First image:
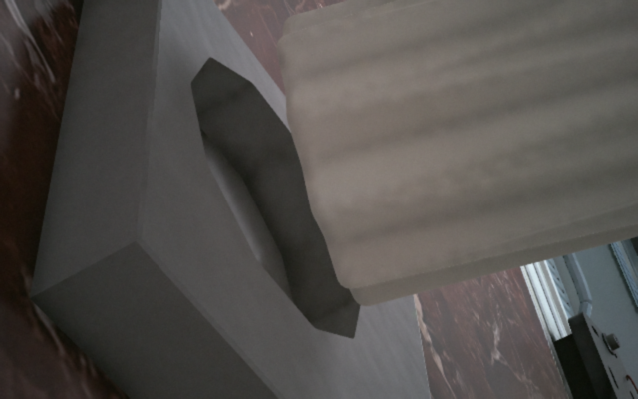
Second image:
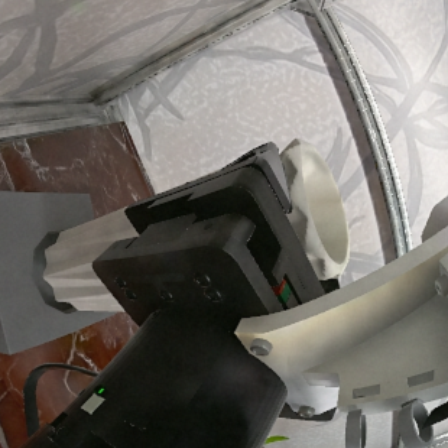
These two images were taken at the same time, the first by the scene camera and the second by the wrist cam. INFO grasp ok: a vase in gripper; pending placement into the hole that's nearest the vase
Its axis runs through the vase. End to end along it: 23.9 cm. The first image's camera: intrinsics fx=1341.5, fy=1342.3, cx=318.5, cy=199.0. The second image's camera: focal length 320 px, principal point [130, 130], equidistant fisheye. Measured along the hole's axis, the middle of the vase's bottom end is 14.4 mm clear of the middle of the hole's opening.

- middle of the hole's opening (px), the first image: [281, 196]
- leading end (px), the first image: [318, 164]
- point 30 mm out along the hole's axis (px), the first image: [373, 147]
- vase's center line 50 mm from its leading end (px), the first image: [494, 117]
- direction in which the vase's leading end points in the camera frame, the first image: [-0.96, 0.25, 0.14]
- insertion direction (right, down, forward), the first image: [-0.85, 0.45, 0.27]
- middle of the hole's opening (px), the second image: [67, 271]
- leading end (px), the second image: [79, 269]
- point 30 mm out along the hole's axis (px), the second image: [88, 267]
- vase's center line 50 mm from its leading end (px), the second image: [107, 264]
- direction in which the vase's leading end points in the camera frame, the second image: [-0.61, 0.42, 0.67]
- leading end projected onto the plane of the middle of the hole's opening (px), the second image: [69, 270]
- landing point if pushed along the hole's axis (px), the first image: [274, 187]

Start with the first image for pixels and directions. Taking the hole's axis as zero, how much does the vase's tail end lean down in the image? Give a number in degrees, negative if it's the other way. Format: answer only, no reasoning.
13

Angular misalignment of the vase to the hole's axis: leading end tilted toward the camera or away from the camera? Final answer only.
toward

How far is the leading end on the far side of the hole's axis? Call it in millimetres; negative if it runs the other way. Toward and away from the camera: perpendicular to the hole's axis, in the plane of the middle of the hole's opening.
-1.8

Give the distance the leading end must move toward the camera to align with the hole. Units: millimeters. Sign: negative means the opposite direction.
-1.8

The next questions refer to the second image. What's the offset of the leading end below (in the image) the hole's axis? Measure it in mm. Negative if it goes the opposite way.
0.0

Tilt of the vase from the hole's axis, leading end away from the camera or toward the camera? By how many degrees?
away, 15 degrees

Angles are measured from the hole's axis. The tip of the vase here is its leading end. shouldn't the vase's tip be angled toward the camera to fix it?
yes
